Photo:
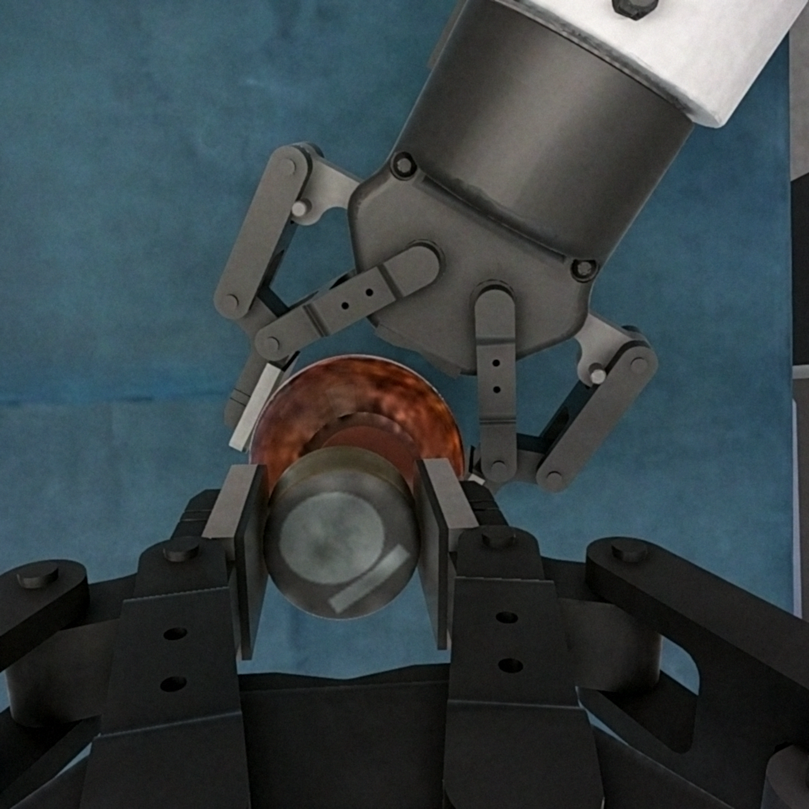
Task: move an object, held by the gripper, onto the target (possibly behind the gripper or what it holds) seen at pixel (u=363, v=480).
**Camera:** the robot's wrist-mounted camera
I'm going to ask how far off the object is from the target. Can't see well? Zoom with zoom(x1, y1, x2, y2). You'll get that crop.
zoom(190, 360, 480, 650)
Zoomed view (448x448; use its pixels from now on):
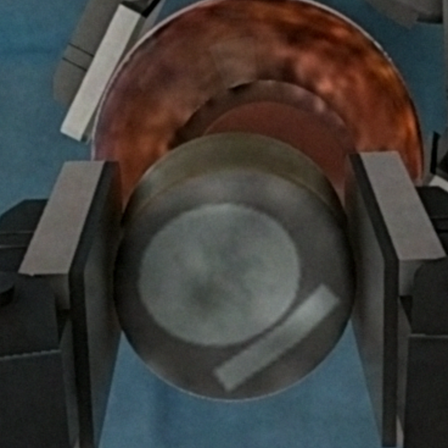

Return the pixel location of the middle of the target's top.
(268, 185)

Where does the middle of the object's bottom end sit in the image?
(234, 244)

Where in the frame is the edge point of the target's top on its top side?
(268, 103)

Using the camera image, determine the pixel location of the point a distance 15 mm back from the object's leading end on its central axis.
(236, 280)

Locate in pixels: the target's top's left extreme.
(185, 186)

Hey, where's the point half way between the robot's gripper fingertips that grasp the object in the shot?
(235, 244)

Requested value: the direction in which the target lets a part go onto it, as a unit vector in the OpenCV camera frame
[-0.09, 0.00, 1.00]

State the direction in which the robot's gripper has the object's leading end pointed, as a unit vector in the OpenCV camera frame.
[-0.09, -0.14, 0.99]

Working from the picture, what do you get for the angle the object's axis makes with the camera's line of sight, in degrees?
16°

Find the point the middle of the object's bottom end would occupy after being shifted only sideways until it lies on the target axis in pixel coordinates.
(274, 202)

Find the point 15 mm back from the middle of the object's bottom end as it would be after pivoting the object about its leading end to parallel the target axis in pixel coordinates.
(235, 262)

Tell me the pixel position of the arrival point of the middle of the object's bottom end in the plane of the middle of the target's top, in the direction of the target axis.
(233, 223)

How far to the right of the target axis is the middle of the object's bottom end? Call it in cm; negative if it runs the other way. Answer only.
-0.5

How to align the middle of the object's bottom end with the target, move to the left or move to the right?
Right

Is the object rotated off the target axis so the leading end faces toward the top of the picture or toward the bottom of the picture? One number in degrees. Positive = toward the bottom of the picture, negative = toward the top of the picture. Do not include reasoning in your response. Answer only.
-8

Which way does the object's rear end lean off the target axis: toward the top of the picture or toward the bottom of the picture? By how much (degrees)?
Down, 8°

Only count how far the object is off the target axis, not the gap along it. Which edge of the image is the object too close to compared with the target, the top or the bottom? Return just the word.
bottom

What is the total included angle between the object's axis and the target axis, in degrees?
8°
